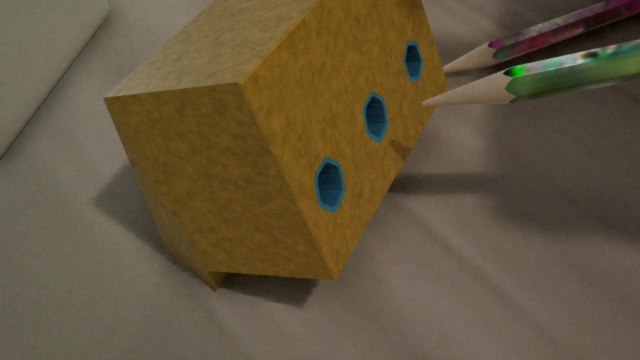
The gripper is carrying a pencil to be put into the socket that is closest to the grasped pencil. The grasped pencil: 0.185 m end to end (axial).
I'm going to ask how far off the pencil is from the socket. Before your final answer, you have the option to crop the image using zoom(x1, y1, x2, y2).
zoom(320, 0, 580, 260)
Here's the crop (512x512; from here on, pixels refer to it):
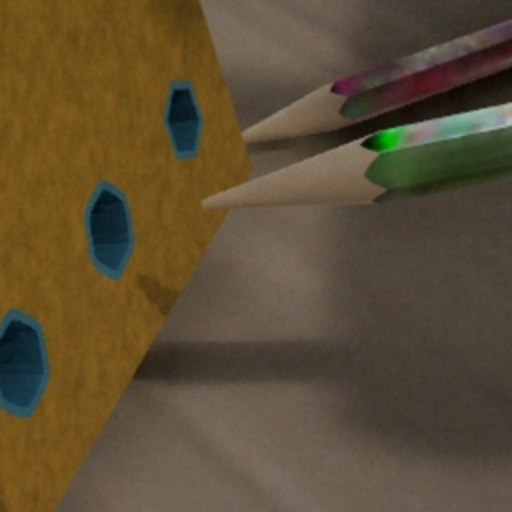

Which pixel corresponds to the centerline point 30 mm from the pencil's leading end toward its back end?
(487, 146)

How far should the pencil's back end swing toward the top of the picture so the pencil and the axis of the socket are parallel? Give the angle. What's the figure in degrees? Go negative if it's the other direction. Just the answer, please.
-7

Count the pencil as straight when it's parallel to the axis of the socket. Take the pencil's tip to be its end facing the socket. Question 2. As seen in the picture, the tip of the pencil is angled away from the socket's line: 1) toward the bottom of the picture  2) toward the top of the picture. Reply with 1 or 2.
1

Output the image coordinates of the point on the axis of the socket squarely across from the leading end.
(221, 222)

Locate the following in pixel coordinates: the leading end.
(203, 204)

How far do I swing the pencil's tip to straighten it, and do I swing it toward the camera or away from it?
11°, away from the camera

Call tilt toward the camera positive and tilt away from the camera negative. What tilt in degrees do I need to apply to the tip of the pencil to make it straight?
-11°

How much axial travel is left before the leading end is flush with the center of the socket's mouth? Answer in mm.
14.4 mm

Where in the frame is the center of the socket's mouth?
(109, 230)

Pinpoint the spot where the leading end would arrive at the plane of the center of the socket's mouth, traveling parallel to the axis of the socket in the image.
(89, 213)

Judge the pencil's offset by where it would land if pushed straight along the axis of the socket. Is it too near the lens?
Yes

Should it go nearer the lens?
No

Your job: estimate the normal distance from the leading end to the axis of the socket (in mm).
5.0 mm
